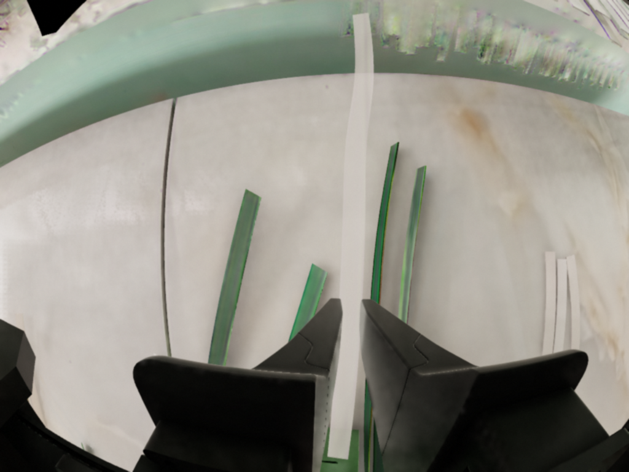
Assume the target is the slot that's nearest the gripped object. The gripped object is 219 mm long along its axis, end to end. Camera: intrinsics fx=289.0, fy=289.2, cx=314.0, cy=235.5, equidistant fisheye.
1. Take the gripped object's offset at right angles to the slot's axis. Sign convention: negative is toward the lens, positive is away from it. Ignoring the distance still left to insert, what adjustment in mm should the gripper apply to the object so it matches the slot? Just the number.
-2.5
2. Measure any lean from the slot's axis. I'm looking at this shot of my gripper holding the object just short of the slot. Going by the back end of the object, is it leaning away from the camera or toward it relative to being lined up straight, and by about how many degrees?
Toward the camera, 2°
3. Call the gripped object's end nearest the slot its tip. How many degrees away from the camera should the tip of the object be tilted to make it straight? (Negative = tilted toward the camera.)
-2°
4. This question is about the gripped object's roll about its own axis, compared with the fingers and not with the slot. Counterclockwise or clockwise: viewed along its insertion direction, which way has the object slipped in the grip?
It has slipped clockwise in the grip.
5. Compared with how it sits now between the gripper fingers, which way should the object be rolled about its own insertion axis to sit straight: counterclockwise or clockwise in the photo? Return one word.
counterclockwise
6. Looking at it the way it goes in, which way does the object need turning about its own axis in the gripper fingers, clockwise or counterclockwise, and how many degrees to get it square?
13° counterclockwise
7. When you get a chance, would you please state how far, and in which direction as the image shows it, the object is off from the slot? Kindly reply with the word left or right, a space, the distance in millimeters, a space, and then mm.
right 4.9 mm
